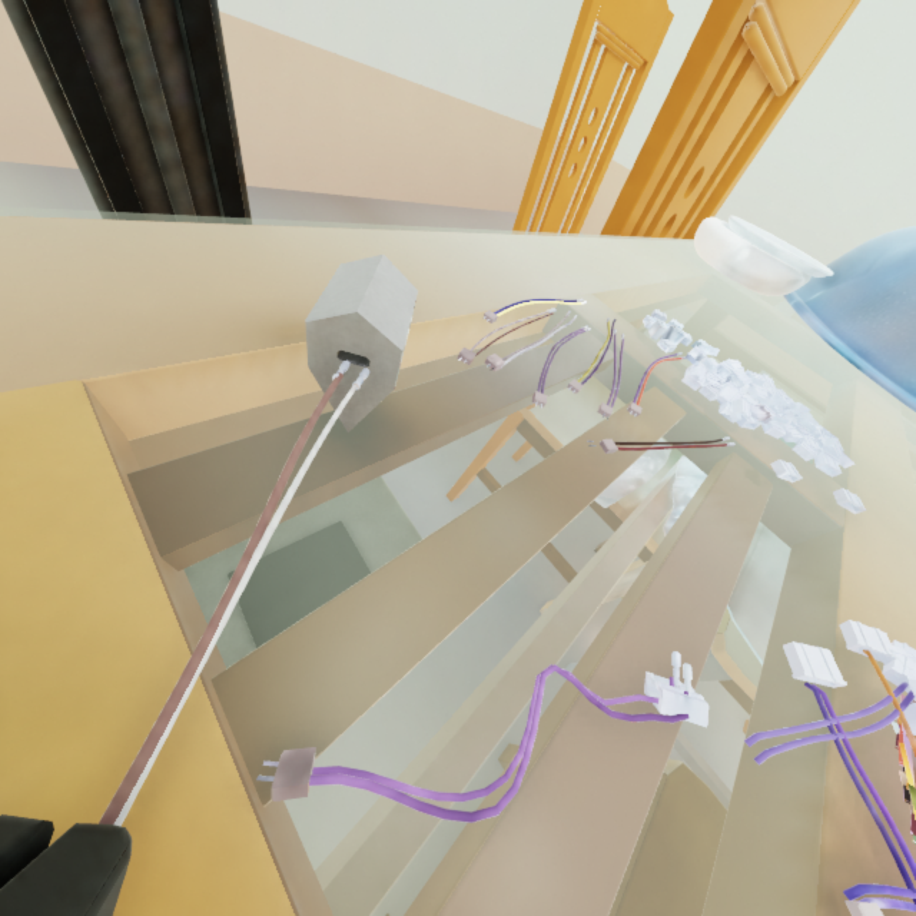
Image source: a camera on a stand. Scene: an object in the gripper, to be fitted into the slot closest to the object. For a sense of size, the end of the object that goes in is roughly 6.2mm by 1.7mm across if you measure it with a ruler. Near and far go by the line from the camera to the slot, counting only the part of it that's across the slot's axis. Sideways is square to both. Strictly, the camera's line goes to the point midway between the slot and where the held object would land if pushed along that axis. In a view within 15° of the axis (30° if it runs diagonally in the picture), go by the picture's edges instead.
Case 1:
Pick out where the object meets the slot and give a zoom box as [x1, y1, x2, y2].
[270, 320, 430, 480]
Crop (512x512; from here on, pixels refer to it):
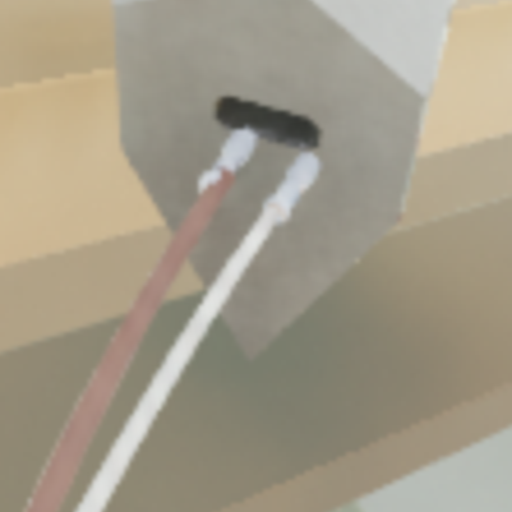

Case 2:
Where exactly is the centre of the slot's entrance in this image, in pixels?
(267, 123)

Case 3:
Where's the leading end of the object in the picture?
(279, 146)

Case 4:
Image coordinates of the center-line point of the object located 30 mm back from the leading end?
(107, 439)

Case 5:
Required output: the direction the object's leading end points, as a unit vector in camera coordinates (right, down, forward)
[0.07, -0.70, 0.71]

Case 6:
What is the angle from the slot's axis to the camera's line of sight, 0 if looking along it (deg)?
40°

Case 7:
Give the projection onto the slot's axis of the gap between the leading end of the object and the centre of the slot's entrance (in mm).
2.8 mm

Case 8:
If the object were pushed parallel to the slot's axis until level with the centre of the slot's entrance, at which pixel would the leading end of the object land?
(288, 123)

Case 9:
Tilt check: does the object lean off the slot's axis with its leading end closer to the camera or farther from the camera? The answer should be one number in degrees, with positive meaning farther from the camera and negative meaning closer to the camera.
6

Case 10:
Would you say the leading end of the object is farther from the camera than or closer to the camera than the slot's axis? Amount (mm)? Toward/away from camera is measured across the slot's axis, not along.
Closer, 0.9 mm

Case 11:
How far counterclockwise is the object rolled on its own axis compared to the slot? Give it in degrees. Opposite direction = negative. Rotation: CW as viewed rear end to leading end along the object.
-1

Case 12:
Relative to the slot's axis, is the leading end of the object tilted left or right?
Right

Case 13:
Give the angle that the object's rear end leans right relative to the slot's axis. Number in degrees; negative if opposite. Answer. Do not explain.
-5

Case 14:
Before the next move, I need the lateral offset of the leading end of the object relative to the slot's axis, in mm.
1.6 mm
